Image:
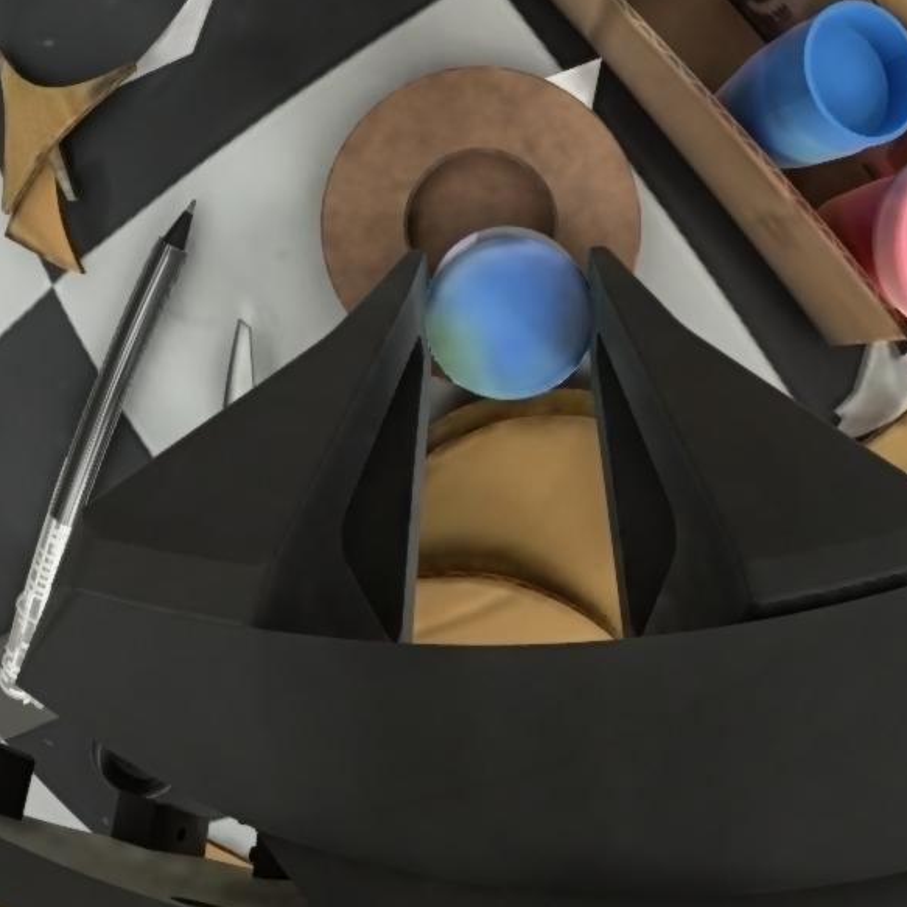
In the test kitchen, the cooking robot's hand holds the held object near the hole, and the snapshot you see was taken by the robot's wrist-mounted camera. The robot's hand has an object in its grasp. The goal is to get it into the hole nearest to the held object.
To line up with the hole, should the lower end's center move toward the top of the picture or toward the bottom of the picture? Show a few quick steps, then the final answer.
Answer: Lower end at (507, 303), hole at (481, 224)
Gap along the axis ≈ 4.6 mm
Pushed straight in, it lands at (506, 301)
Its miss has a component of 77.3 px toward the bottom of the picture
Scale that way ≈ 5.31 px/mm
Offset = 77.3 / 5.31 = 14.6 mm
Answer: Up
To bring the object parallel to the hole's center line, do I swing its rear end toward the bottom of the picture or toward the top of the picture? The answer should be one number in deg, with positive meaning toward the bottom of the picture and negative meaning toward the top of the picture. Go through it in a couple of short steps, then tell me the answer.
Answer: Lower end at (507, 303)
10 mm back along its center line: (509, 318)
If it were straight, that would be at (509, 308)
The difference has a component of 9.8 px toward the bottom of the picture
At about 5.92 px/mm, that's 9.8 / 5.92 = 1.7 mm
Its rear end leans asin(1.7 / 10) = 10° that way, so its lower end points toward the top of the picture
Answer: -10
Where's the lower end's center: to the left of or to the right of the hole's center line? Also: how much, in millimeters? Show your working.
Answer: Lower end at (507, 303), hole at (481, 224)
Gap along the axis ≈ 4.6 mm
Pushed straight in, it lands at (506, 301)
Its miss has a component of 25.5 px to the right
Scale that way ≈ 5.33 px/mm
Offset = 25.5 / 5.33 = 4.8 mm
Answer: 4.8 mm right
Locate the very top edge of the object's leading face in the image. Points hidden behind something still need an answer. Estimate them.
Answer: (507, 225)
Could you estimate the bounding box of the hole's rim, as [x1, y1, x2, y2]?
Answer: [403, 147, 558, 302]
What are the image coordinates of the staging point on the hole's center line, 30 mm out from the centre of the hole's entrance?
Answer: (481, 217)
